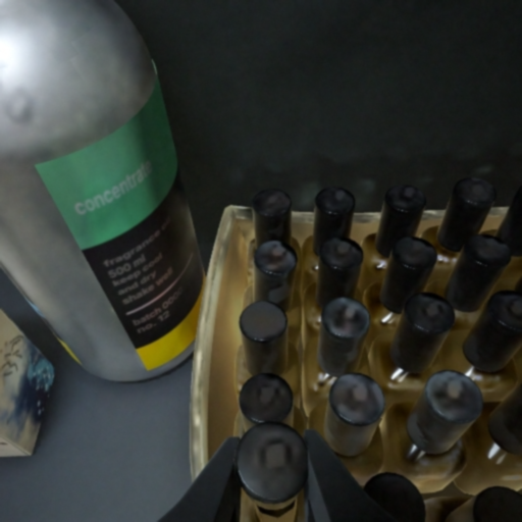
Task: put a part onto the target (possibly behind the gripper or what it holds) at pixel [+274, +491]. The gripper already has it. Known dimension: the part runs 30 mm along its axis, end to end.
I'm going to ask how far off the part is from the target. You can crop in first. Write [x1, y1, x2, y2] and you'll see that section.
[200, 380, 340, 520]
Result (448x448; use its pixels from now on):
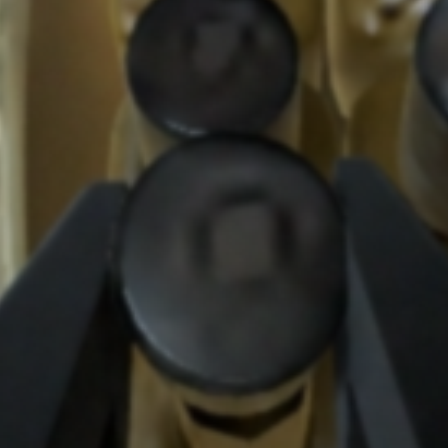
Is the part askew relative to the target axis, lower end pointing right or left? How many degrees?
1 degree left
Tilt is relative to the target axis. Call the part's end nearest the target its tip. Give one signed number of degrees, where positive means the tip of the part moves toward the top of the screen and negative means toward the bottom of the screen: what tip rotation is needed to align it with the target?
-8
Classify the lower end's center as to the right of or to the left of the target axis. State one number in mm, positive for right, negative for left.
-0.3
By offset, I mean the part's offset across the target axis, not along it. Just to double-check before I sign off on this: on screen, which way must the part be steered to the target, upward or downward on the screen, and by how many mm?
Downward, 3.4 mm
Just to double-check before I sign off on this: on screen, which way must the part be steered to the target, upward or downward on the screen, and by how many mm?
Downward, 3.4 mm
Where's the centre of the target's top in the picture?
(239, 357)
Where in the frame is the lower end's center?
(233, 304)
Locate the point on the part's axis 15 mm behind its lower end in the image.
(232, 282)
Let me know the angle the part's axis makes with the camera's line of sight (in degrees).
5
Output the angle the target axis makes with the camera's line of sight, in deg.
12
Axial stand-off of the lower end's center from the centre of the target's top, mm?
Unclear from nearly end-on: about 0 to 10 mm. A side view would settle it.
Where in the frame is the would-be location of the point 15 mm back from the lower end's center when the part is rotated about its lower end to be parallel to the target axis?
(228, 251)
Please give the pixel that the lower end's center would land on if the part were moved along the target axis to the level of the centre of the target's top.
(234, 311)
